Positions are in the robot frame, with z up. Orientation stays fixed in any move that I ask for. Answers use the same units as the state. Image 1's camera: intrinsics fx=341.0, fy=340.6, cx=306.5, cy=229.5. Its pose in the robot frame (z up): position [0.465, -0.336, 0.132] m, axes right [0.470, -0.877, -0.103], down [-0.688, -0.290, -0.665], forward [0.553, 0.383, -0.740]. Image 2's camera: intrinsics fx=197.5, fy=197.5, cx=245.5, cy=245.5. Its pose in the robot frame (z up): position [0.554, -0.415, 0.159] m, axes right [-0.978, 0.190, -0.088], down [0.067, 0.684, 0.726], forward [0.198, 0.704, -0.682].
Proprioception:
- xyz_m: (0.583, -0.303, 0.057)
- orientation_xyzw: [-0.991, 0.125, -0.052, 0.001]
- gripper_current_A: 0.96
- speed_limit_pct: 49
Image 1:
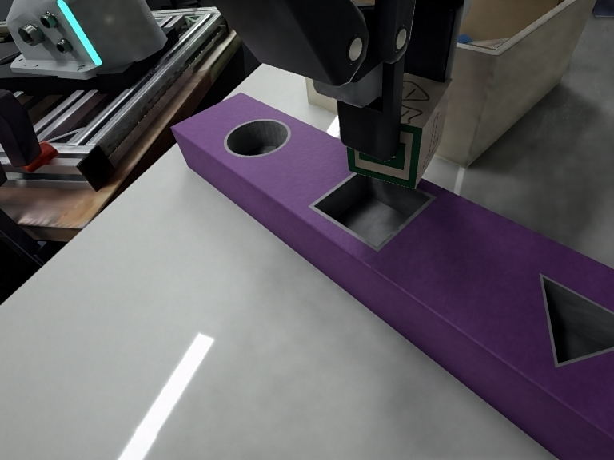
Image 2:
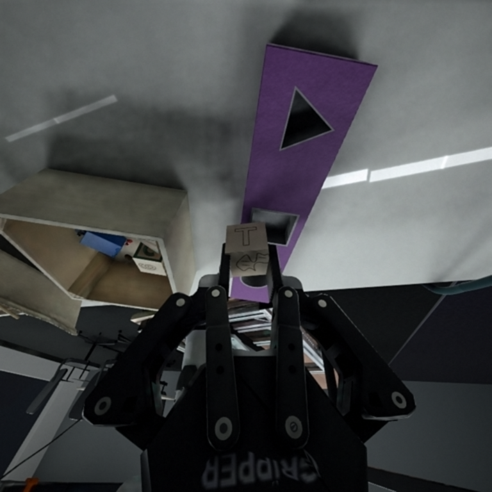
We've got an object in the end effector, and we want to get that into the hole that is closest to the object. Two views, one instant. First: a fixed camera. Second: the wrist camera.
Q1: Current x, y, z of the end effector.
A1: (0.583, -0.303, 0.057)
